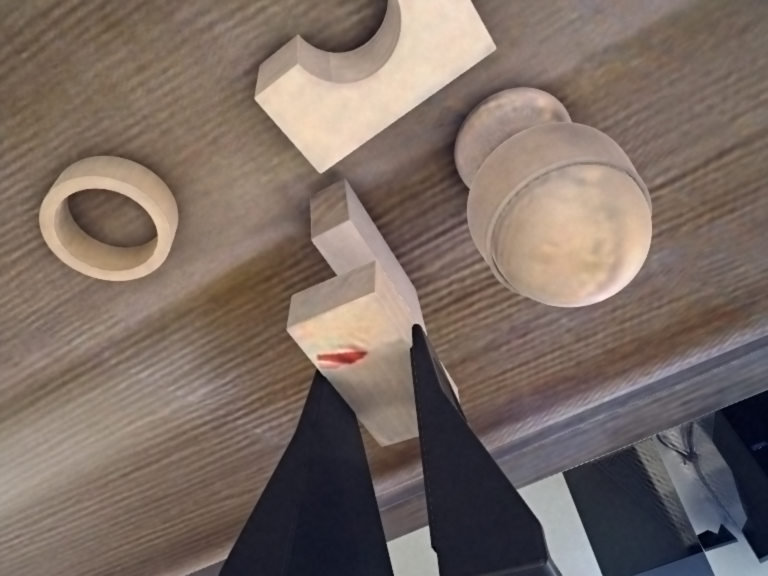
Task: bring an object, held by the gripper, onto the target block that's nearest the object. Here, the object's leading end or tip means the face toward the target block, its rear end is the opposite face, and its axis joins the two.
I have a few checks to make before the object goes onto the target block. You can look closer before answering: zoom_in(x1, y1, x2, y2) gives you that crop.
zoom_in(220, 130, 520, 430)
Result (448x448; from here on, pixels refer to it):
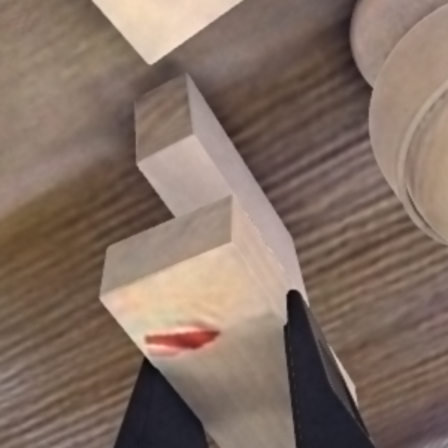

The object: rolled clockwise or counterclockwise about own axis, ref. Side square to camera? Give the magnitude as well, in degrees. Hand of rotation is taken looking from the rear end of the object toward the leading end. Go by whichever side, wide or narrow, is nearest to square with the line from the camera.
27 deg counterclockwise

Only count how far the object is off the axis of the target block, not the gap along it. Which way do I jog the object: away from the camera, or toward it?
away

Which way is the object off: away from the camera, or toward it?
toward

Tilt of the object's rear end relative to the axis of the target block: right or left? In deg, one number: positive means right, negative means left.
-6

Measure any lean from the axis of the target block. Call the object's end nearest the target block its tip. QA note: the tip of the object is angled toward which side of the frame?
Right

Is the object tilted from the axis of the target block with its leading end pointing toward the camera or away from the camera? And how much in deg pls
1 deg toward

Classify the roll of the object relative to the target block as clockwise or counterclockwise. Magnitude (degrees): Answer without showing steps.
1 deg clockwise

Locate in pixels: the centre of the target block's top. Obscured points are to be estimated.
(229, 242)

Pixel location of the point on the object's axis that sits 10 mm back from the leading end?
(236, 355)

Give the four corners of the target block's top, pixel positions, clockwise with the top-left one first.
(134, 165), (196, 133), (312, 309), (257, 333)

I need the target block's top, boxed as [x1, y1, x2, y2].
[134, 133, 312, 333]

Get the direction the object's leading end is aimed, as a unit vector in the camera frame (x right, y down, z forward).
[0.00, -0.64, 0.77]

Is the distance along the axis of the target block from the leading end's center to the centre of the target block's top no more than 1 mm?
no

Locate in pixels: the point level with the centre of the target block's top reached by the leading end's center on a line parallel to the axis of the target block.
(225, 237)

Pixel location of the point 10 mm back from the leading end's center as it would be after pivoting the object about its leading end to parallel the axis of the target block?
(242, 353)
